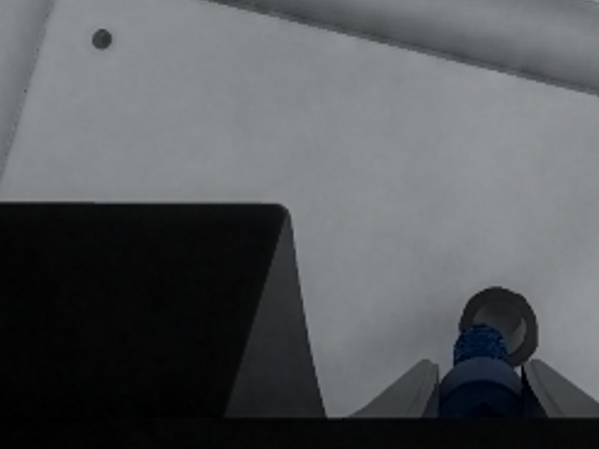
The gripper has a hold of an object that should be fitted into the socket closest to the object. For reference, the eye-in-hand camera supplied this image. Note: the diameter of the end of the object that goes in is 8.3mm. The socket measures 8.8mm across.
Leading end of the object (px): (480, 351)
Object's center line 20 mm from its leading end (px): (482, 406)
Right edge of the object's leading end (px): (507, 351)
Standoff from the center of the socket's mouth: 9.8 mm
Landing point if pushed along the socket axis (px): (480, 329)
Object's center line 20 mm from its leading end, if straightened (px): (480, 405)
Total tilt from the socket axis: 1 degree
